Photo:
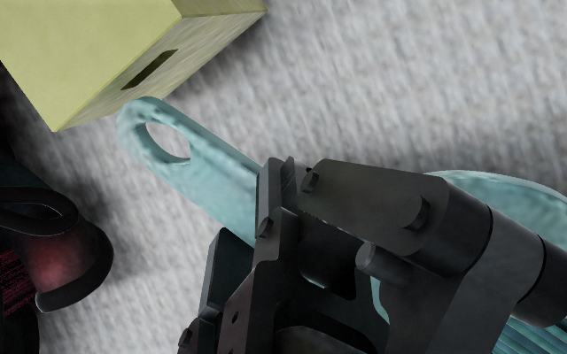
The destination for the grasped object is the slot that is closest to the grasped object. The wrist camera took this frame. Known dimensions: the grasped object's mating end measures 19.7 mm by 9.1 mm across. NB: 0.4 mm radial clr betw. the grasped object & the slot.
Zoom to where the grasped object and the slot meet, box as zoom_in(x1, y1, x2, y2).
zoom_in(30, 20, 330, 320)
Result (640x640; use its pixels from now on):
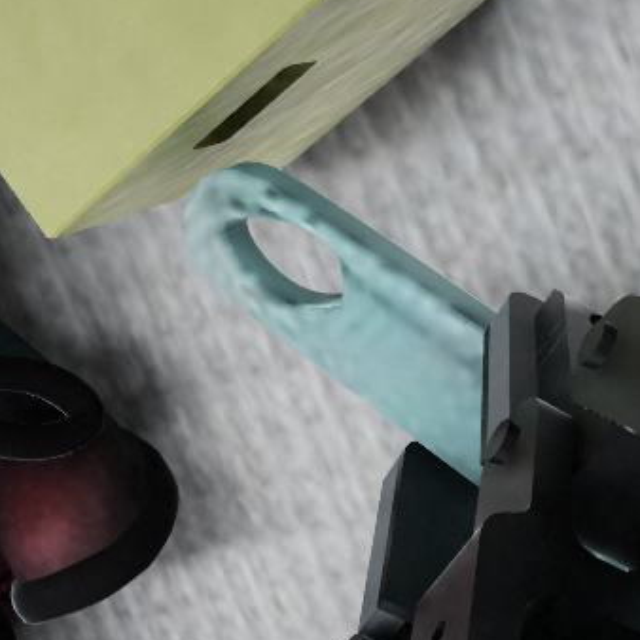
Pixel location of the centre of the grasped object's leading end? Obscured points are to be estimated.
(200, 191)
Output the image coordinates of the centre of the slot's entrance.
(254, 105)
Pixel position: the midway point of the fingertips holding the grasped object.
(510, 438)
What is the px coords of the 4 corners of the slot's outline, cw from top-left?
(188, 151), (285, 65), (320, 59), (226, 141)
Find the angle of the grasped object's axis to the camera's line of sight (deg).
74
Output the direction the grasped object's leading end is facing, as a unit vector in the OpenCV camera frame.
[-0.81, -0.58, 0.02]
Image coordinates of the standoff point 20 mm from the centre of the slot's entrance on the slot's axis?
(336, 219)
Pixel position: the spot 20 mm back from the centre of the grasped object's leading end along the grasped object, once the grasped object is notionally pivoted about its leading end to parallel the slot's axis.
(280, 302)
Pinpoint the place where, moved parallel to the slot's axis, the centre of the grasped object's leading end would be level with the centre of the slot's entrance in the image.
(180, 163)
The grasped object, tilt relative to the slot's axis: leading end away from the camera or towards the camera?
away
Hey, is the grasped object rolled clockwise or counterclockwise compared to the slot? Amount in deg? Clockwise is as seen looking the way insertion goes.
2° clockwise
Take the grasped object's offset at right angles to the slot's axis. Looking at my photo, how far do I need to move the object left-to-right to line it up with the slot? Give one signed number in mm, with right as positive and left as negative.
+13.5 mm
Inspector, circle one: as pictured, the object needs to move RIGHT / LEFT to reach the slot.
Right
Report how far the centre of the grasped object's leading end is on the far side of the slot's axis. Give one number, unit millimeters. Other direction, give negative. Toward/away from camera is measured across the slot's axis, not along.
4.9
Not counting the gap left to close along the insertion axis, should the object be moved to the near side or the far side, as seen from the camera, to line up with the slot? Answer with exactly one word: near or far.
near
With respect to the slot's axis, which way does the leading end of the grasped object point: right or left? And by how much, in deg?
19° left
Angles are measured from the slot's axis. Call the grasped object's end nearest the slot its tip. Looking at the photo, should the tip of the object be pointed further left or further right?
It should be pointed further right.
